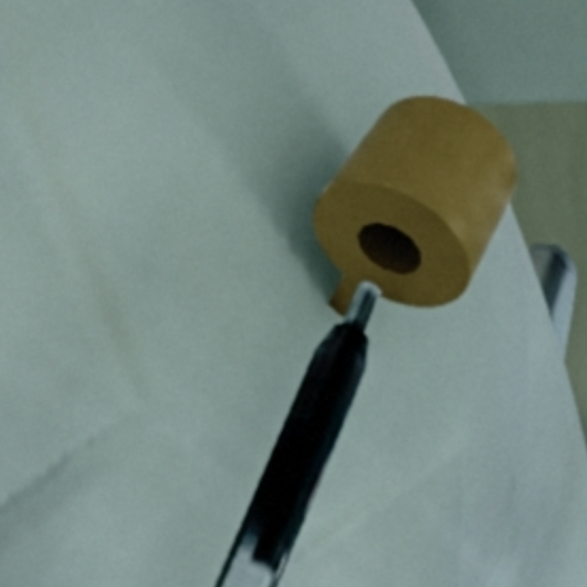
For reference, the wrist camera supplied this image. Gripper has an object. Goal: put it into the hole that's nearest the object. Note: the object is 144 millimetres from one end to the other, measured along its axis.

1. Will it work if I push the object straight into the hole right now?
No. Tilt the object's back end 8° left and 4° towards the camera, pivoting on its leading end. Then guide it straight in.
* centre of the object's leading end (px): (369, 288)
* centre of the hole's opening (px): (389, 249)
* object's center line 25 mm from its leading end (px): (326, 393)
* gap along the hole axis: 10.4 mm
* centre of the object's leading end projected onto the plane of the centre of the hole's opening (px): (389, 255)
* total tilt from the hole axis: 8°
